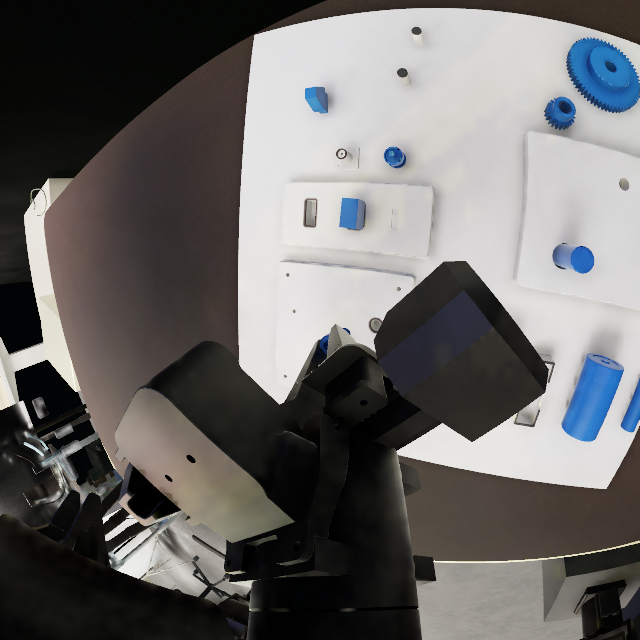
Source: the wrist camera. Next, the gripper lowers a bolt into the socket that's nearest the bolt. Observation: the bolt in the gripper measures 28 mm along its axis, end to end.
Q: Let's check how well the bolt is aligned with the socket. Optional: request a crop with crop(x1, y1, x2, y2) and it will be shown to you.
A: crop(320, 270, 420, 370)
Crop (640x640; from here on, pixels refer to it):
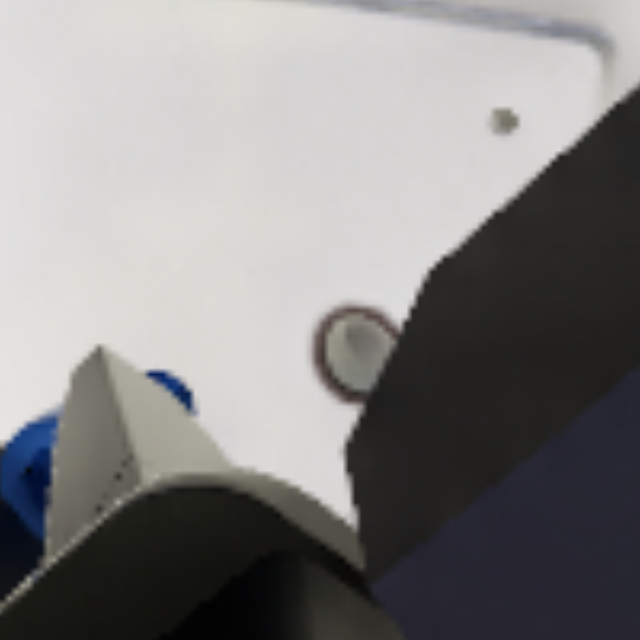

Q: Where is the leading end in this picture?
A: x=161, y=404

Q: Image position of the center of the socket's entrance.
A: x=360, y=355

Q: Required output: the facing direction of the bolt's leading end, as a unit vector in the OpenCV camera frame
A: [0.42, -0.22, 0.88]

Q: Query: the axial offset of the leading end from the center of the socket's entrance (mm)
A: 30.1 mm

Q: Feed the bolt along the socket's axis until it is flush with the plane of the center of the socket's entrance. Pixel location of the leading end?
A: x=246, y=334

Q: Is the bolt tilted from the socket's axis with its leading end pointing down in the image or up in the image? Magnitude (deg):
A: Unclear from this view: somewhere between 11.0 deg up and 49.0 deg down. A closer look or another angle would help.

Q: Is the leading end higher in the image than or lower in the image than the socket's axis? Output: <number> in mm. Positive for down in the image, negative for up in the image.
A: -1.0

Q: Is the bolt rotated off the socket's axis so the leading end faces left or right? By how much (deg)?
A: Can't tell exactly from this view: somewhere between 40.0 deg left and 20.0 deg right. A closer look or another angle would help.

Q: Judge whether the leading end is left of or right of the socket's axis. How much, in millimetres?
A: left, 14.0 mm
